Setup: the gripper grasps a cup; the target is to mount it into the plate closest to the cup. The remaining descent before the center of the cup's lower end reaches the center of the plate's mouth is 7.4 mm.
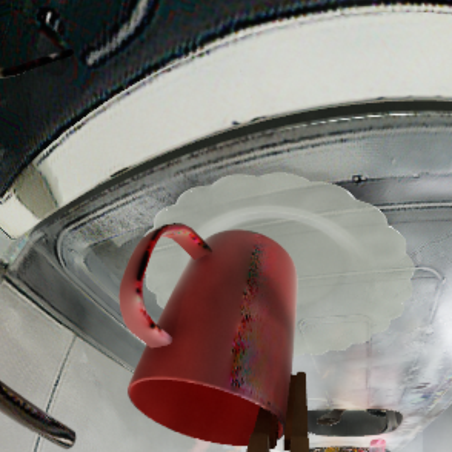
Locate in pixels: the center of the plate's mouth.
[273, 297]
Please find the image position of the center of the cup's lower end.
[243, 273]
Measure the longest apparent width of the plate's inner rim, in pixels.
255 px
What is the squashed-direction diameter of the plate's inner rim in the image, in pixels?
163 px
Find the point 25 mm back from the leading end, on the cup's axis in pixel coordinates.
[236, 298]
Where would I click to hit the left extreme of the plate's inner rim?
[152, 280]
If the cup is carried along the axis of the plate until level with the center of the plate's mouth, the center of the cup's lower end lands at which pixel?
[245, 265]
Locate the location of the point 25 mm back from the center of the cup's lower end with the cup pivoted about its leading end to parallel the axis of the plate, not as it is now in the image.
[237, 303]
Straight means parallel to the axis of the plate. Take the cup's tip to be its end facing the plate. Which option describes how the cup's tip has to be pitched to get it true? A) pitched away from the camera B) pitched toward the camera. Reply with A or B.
B
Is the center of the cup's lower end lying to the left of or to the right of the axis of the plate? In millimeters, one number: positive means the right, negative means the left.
-25
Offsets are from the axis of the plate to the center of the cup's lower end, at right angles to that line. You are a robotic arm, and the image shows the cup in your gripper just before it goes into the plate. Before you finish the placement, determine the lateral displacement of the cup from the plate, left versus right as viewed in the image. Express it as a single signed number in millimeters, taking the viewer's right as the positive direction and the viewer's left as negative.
-25 mm
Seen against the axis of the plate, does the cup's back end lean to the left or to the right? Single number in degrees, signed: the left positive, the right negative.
3
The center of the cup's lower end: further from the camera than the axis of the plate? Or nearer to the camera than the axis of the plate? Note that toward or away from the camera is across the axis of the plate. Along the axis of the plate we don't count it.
nearer
